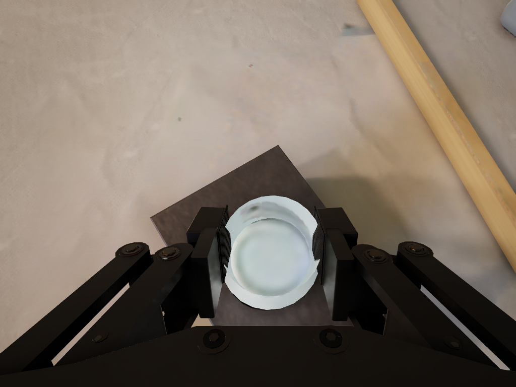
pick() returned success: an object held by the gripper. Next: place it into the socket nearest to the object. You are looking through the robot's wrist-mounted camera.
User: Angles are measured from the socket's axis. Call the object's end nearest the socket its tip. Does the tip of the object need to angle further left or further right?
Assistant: Further left
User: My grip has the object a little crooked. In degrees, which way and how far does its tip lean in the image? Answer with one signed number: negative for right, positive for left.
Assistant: -8°
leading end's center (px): (269, 262)
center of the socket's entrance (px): (267, 263)
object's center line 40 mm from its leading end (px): (269, 248)
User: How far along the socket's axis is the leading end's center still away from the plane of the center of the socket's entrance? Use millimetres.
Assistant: Hard to tell when looking along the axis: probably 0 to 5 mm. A side view would settle it.
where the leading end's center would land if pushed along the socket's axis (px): (268, 263)
